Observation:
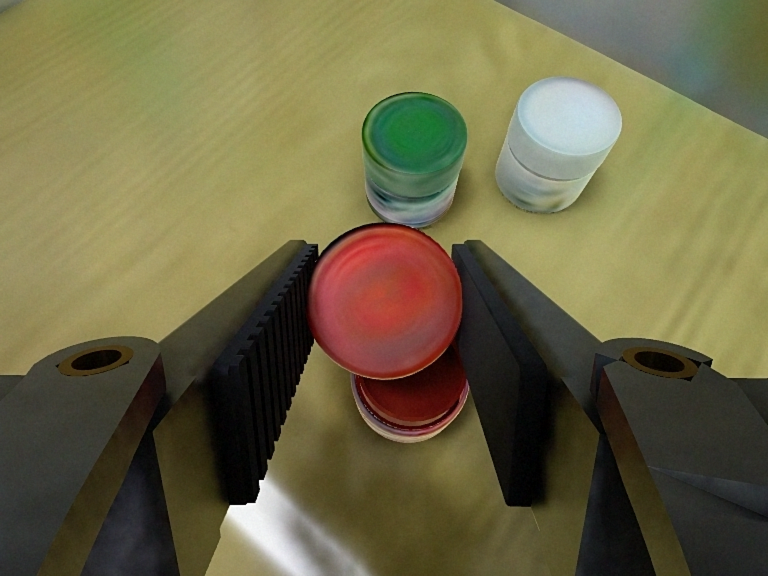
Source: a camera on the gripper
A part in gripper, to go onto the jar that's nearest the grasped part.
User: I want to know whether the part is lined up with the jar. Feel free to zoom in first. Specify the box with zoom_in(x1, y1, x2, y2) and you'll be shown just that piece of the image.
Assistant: zoom_in(280, 160, 600, 480)
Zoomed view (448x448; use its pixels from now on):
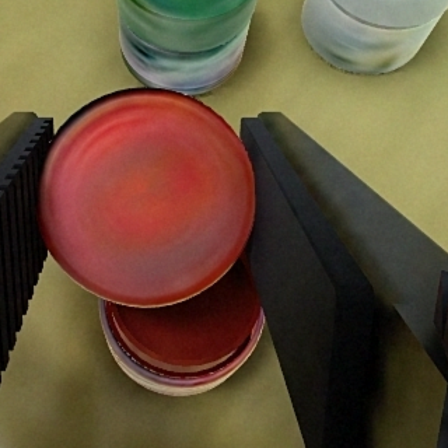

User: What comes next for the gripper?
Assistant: Tilt the part's back end 12.8° to the far side, pivoting on its bottom. Move the part 8.2 mm right and 9.4 mm to the near side. Then slide it straight on.
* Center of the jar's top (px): [185, 286]
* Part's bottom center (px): [146, 204]
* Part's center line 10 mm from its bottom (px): [145, 194]
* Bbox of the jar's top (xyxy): [108, 214, 262, 366]
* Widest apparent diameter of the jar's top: 156 px
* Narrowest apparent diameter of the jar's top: 149 px
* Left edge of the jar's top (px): [108, 278]
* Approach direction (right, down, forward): [0.00, 0.40, 0.92]
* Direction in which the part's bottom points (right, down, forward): [0.02, 0.18, 0.98]
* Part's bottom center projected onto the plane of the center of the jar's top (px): [146, 233]
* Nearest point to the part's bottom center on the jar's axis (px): [190, 263]
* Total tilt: 12.8°
